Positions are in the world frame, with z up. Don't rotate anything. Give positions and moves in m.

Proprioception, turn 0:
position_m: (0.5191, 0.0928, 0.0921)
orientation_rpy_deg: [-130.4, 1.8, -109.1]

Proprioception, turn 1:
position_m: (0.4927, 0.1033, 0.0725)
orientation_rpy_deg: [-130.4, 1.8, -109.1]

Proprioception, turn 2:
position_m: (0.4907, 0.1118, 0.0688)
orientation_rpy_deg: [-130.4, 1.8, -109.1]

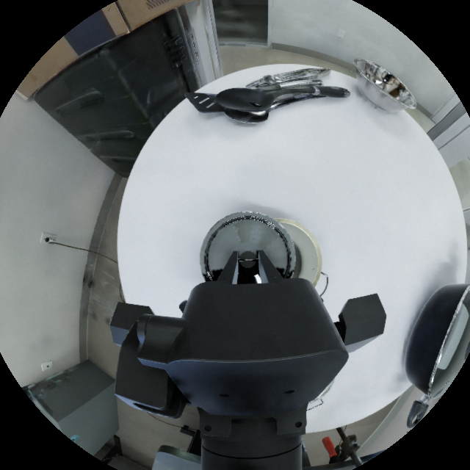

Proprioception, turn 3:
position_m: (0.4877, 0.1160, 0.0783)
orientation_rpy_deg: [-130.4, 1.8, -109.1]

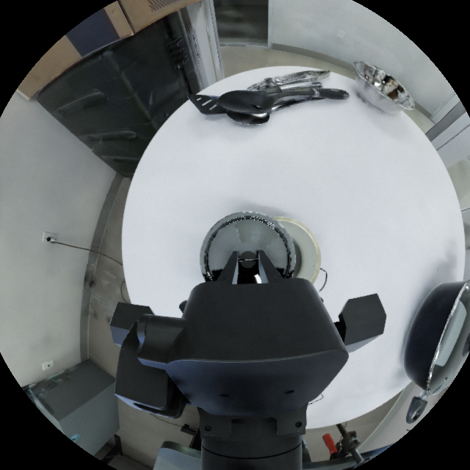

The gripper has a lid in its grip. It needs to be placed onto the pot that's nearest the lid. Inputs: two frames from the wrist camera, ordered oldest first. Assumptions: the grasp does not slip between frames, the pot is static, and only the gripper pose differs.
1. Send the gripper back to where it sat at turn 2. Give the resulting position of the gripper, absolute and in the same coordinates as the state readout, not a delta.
(0.4907, 0.1118, 0.0688)

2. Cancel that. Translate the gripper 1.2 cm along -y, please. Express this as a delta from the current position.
(0.0000, -0.0120, 0.0000)

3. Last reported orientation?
[-130.4, 1.8, -109.1]
